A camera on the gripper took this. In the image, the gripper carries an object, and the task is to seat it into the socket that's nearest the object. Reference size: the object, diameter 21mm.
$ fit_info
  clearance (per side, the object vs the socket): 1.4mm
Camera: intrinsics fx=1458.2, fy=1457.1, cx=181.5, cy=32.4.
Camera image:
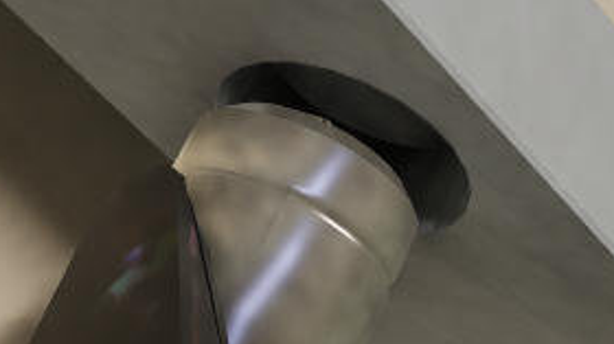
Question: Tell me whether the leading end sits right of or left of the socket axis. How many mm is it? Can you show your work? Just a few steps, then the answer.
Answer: Leading end at (313, 159), socket at (338, 152)
Gap along the axis ≈ 1.7 mm
Pushed straight in, it lands at (321, 144)
Its miss has a component of 18.9 px left
Scale that way ≈ 11.5 px/mm
Offset = 18.9 / 11.5 = 1.6 mm
=> Left, 1.6 mm
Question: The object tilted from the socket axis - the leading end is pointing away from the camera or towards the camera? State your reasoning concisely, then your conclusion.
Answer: If it were straight, the object would be seen about 61° from end-on
It's seen about 68° from end-on
Its rear end leans 68 - 61 = 7° away from the camera, so its leading end points towards the camera
=> Towards
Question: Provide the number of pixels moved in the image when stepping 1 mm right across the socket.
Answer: 11.5
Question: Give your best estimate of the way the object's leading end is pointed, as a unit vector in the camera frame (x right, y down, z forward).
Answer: [0.45, -0.79, 0.41]
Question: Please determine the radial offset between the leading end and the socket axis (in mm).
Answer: 1.7 mm
